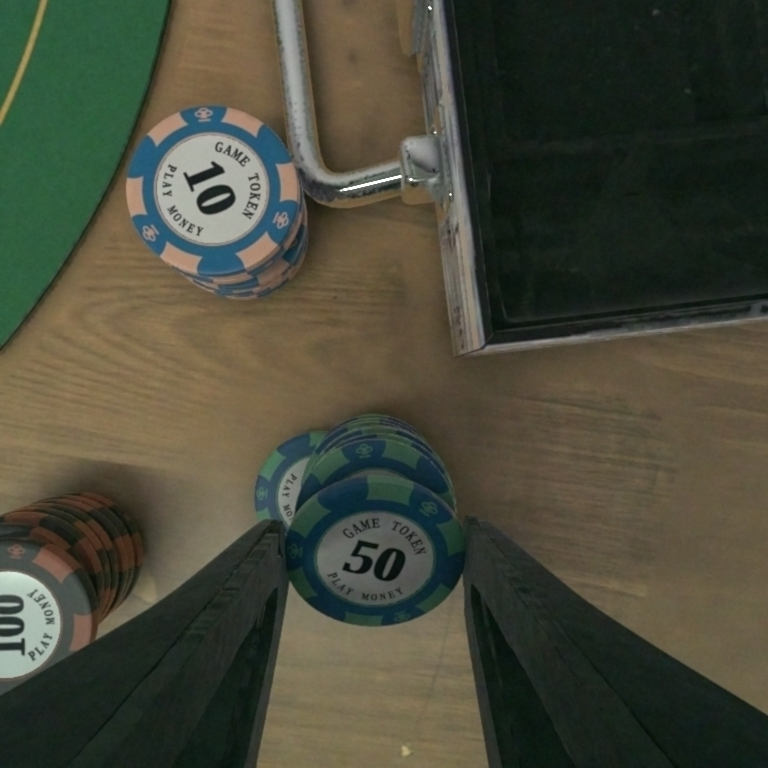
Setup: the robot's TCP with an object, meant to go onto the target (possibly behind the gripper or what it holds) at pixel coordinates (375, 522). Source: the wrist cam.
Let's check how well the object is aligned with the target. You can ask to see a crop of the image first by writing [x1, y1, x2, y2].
[200, 400, 530, 730]
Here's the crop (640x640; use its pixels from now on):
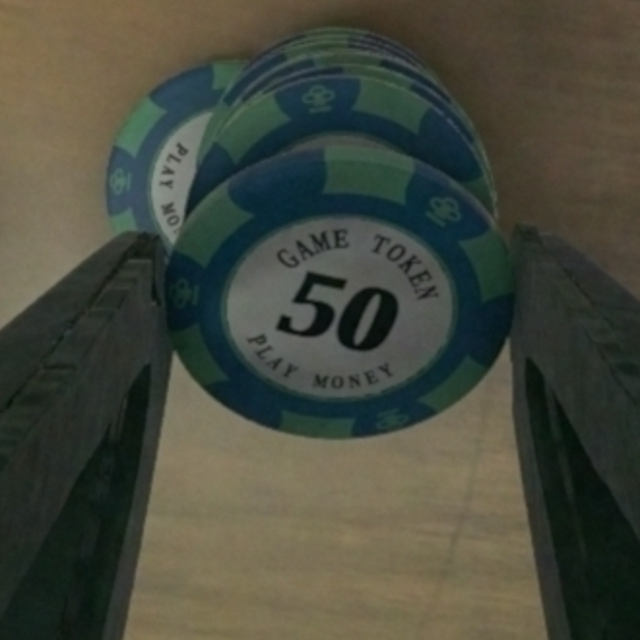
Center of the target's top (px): [340, 237]
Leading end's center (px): [340, 291]
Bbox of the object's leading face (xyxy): [167, 142, 511, 419]
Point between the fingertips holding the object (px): [341, 277]
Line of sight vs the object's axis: 42°
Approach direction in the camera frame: [-0.03, 0.00, 1.00]
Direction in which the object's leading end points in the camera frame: [-0.02, -0.34, 0.94]
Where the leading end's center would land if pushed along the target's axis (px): [339, 267]
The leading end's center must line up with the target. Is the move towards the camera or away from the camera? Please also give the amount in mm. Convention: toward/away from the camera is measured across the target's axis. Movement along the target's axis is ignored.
Towards, 3.8 mm
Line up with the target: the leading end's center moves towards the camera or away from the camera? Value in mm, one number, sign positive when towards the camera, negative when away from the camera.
3.8
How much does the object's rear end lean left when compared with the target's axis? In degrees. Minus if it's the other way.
0
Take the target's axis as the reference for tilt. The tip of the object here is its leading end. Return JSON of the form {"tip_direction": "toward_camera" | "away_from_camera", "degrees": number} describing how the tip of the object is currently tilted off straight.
{"tip_direction": "toward_camera", "degrees": 20}
